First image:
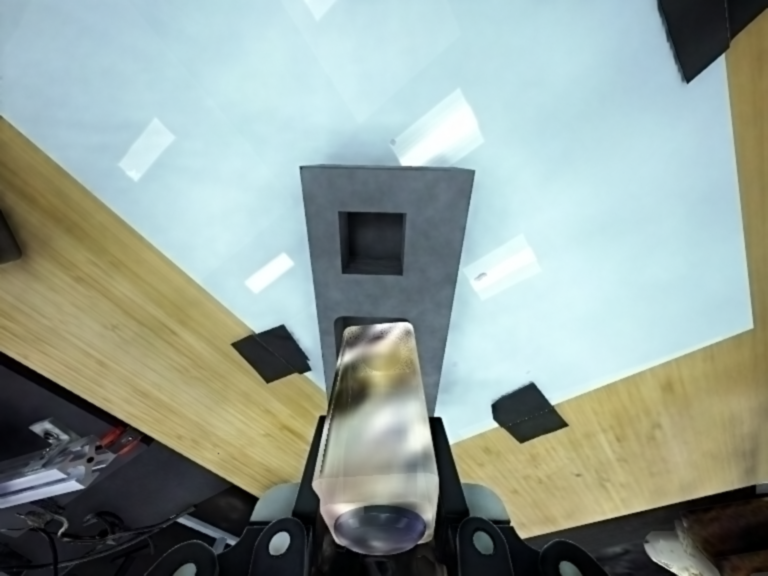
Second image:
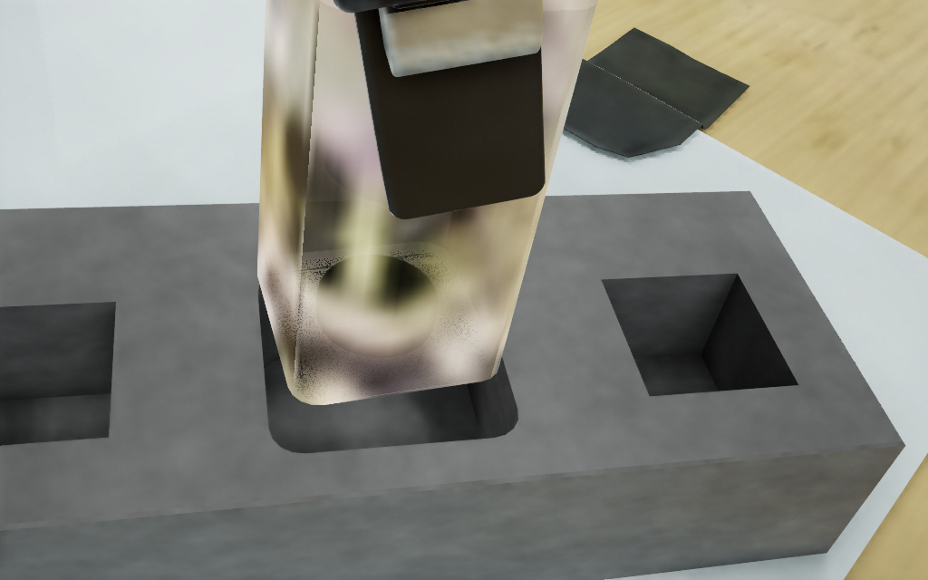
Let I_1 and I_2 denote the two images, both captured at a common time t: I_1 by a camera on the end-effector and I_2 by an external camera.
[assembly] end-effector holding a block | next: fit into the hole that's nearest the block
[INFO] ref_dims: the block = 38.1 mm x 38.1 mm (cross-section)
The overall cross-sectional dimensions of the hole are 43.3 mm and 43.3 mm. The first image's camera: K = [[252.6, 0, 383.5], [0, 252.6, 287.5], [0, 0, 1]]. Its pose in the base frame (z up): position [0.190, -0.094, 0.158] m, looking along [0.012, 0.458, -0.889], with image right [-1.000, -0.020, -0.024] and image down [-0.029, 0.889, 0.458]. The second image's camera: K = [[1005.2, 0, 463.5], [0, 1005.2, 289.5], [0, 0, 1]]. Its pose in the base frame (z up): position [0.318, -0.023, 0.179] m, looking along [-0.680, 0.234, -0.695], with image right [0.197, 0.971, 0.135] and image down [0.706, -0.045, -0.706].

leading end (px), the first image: [381, 349]
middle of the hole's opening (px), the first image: [372, 347]
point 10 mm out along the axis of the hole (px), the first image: [371, 360]
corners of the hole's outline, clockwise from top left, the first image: [332, 315], [411, 318], [407, 376], [337, 373]
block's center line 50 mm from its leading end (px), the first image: [380, 436]
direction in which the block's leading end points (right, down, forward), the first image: [0.00, -0.49, 0.87]
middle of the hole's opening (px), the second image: [383, 349]
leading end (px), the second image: [375, 319]
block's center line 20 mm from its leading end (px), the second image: [386, 236]
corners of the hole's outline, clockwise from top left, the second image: [256, 271], [474, 262], [525, 435], [271, 456]
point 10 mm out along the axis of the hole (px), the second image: [388, 311]
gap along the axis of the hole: 2.5 mm
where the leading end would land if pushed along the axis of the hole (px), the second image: [374, 328]
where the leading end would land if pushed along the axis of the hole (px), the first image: [381, 346]

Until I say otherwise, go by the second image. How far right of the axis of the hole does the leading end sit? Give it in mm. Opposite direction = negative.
-2.2

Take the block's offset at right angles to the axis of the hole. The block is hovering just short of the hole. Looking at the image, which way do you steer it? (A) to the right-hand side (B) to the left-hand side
A

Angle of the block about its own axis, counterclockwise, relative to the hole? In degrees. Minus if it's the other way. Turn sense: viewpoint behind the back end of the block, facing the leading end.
+7

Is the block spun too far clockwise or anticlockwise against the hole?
anticlockwise

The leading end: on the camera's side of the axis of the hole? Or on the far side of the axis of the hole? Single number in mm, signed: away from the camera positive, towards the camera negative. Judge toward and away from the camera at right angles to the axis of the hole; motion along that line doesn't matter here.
+4.9

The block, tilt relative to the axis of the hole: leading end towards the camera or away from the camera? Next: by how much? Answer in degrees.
towards, 2 degrees

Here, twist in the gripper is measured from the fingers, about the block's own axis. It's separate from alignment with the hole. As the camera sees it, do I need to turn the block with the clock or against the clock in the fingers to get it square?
with

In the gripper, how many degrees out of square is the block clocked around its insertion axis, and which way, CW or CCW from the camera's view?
8° CCW
